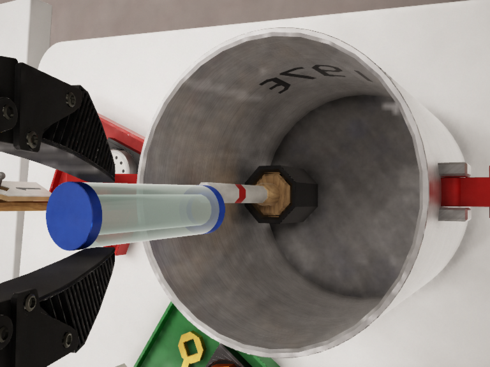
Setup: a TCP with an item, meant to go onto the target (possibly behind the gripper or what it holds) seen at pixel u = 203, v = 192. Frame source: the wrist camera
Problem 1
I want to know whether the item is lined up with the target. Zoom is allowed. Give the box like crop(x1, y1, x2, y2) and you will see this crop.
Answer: crop(130, 140, 230, 240)
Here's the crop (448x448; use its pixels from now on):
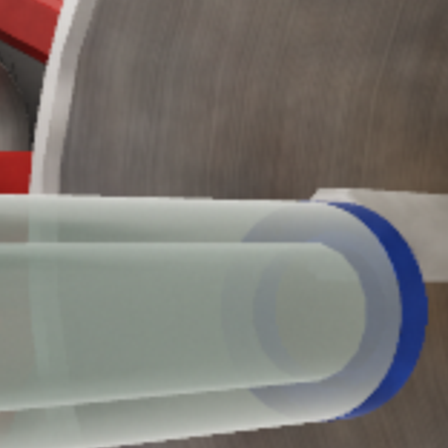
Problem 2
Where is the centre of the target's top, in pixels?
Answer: [329, 234]
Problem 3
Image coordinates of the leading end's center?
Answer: [336, 310]
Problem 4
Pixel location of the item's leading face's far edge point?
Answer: [248, 308]
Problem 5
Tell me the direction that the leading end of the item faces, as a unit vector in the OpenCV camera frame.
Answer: [0.50, 0.02, 0.86]
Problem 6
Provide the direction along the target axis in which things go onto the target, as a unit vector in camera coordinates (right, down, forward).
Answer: [0.52, 0.04, 0.86]
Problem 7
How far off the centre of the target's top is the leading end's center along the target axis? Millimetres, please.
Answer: 1.2 mm
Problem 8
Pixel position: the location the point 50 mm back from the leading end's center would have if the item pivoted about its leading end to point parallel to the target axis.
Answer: [65, 314]
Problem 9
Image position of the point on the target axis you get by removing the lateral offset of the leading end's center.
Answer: [324, 234]
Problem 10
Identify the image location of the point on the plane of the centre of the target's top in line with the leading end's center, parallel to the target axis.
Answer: [342, 309]
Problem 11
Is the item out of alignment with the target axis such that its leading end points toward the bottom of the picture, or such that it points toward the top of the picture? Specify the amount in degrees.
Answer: up, 1°
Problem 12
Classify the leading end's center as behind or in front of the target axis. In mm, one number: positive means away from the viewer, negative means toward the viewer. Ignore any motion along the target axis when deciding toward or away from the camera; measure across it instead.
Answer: -2.1
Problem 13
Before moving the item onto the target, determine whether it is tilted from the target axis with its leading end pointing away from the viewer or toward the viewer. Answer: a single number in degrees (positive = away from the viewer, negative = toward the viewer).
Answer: 1
